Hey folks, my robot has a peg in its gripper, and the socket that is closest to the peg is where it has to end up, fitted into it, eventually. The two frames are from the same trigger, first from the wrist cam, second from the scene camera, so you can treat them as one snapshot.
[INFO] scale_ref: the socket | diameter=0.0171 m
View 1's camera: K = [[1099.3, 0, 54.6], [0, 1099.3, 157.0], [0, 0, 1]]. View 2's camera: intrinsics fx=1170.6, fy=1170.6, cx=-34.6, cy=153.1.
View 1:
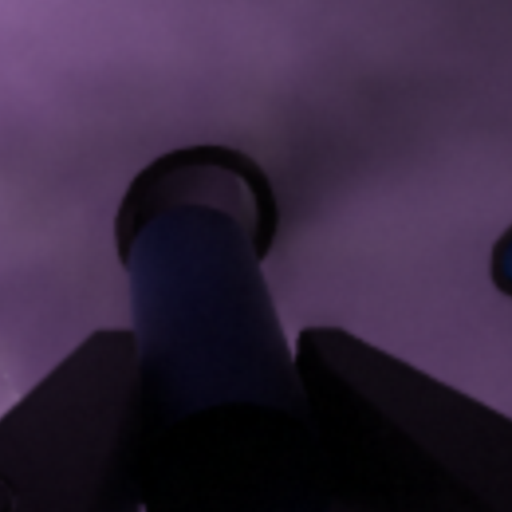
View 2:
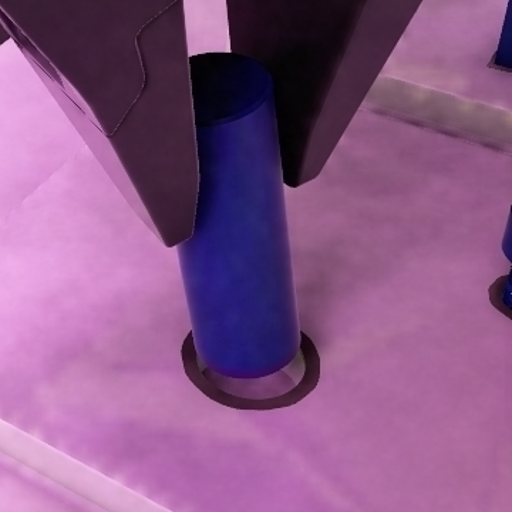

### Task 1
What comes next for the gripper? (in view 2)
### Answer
Swing the peg's back end 9.0 degrees right and 4.5 degrees away from the camera, pivoting on its leading end. Move the peg 0.8 mm right and 3.2 mm away from the camera. Then guide it straight in.
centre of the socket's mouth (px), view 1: (196, 225)
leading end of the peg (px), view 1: (191, 263)
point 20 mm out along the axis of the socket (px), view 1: (241, 291)
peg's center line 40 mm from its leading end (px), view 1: (227, 432)
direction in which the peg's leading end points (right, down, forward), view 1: [0.04, -0.29, 0.96]
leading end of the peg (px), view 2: (247, 340)
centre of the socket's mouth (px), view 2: (250, 359)
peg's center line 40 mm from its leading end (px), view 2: (218, 141)
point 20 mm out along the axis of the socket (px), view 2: (259, 265)
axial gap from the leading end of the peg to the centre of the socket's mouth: 7.1 mm
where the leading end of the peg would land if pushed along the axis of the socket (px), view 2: (244, 372)
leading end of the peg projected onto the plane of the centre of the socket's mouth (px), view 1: (177, 241)
